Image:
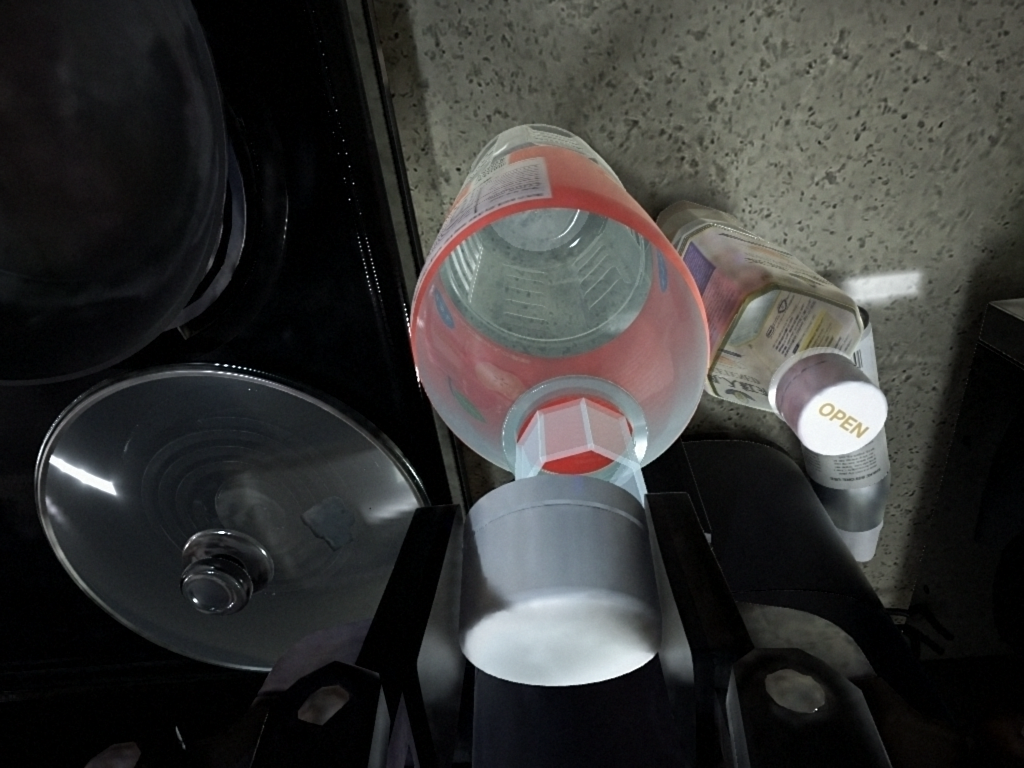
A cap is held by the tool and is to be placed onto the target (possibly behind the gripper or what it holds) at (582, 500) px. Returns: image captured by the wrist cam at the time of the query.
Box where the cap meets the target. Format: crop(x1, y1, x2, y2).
crop(360, 370, 730, 740)
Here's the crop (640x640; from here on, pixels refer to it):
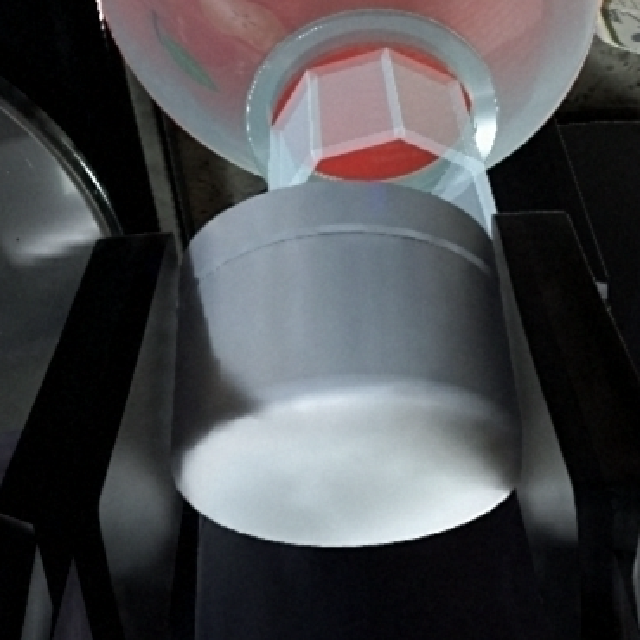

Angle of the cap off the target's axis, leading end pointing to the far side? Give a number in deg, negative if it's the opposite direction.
-15

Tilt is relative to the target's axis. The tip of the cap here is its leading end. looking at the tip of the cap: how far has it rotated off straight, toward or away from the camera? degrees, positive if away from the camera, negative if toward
-15°

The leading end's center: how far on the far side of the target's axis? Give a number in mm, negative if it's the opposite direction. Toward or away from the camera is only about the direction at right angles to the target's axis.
-4.1

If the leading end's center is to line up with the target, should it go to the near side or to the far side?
Far side
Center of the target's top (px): [385, 225]
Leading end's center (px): [337, 276]
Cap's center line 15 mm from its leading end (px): [348, 421]
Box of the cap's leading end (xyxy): [179, 176, 496, 357]
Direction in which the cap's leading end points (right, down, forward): [-0.01, -0.68, 0.74]
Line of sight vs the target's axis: 39°
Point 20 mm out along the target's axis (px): [404, 362]
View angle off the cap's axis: 56°
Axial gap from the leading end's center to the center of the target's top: 12.1 mm
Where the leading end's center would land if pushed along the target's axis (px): [332, 200]
